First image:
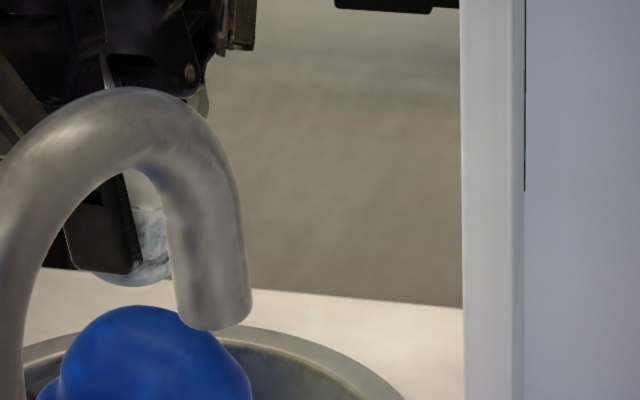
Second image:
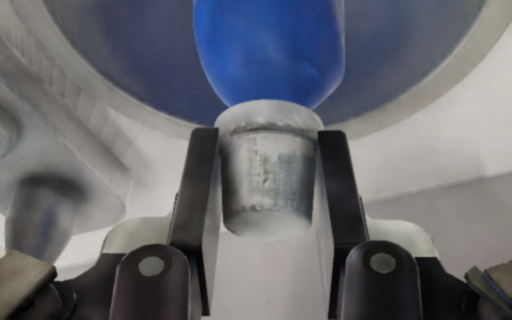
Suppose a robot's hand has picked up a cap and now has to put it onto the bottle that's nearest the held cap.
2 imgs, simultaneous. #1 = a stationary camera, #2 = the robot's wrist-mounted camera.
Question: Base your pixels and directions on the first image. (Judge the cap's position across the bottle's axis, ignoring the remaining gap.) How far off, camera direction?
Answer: 2 mm too far from the camera.

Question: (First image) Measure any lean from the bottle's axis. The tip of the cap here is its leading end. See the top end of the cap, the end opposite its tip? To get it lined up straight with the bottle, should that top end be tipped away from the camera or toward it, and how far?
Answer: Away from the camera, 8 degrees.

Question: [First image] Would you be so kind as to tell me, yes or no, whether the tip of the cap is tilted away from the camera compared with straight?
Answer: Yes

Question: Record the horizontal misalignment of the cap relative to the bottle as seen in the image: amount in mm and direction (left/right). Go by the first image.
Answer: 1 mm left

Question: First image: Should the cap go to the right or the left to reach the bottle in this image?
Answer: The right

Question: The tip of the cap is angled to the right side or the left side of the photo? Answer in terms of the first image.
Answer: It is angled to the left side.

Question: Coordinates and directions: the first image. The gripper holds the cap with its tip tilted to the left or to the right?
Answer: The tip is tilted to the left.
